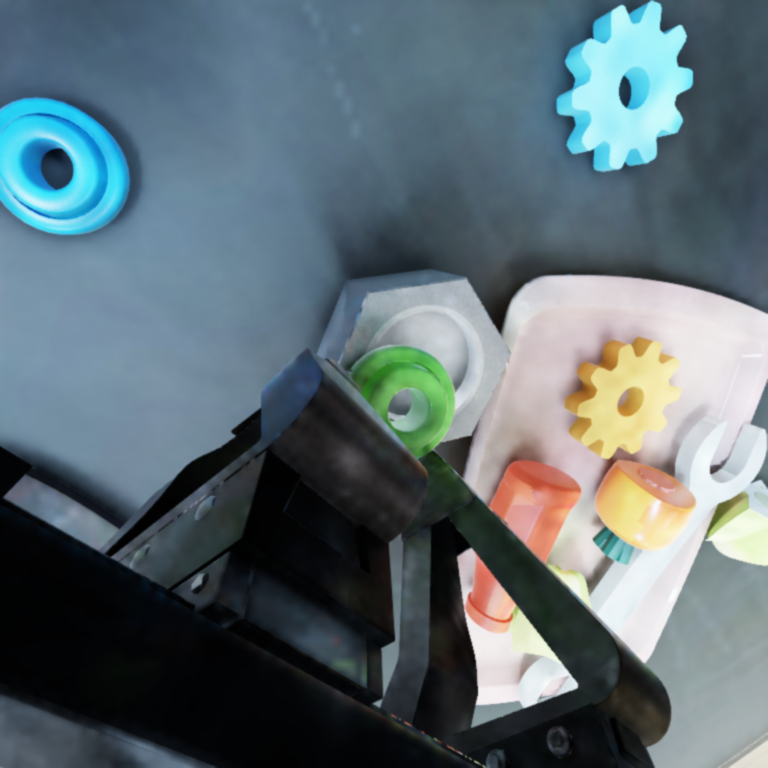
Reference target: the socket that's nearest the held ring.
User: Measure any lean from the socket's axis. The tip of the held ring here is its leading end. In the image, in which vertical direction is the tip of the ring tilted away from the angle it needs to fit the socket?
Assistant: Down
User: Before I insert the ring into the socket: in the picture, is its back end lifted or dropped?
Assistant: Lifted
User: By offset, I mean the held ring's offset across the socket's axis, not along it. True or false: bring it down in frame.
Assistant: False
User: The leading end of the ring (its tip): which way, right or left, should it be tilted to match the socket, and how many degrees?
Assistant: Right, 3°
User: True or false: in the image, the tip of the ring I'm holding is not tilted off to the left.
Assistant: False
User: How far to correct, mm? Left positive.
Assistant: -13.2 mm
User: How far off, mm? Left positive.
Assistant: 13.2 mm
